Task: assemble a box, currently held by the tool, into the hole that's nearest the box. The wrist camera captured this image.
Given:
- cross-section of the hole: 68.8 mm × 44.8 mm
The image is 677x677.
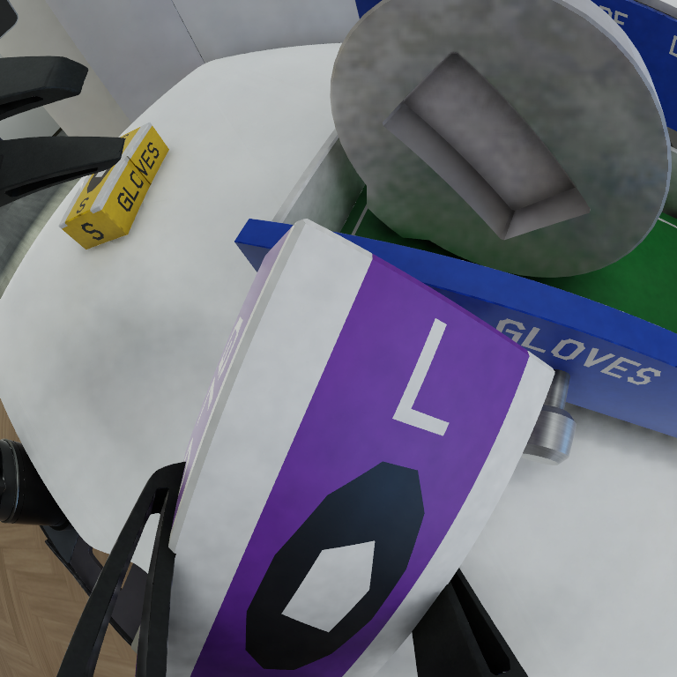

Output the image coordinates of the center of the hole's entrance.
(486, 159)

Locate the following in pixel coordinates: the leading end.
(409, 305)

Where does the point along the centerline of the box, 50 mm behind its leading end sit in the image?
(325, 492)

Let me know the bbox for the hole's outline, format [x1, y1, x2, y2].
[380, 49, 592, 240]

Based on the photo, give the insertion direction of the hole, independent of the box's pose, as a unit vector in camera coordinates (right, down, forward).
[0.51, -0.83, 0.23]

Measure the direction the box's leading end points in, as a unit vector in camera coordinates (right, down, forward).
[0.40, -0.92, 0.03]

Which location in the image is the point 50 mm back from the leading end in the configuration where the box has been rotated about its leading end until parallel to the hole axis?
(298, 494)

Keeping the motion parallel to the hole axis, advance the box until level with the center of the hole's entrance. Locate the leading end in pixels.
(489, 151)

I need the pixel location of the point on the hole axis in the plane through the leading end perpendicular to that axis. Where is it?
(407, 312)

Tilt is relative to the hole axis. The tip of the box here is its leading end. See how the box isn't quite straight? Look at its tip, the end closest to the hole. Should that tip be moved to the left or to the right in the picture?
Right

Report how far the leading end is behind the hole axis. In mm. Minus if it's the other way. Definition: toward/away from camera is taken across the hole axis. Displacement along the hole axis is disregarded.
-4.0

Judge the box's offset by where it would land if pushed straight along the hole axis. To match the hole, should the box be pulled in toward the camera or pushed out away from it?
Pushed out

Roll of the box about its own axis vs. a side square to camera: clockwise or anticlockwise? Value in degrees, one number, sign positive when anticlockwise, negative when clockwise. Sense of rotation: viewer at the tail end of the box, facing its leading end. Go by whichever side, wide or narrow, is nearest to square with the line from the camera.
-28

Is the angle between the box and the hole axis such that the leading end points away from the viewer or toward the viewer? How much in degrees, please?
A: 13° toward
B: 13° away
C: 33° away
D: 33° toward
A

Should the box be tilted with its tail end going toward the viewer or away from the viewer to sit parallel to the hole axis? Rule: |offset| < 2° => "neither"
toward

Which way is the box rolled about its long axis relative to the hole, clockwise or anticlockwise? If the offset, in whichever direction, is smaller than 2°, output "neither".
neither

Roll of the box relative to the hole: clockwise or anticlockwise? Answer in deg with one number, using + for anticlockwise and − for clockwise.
-1
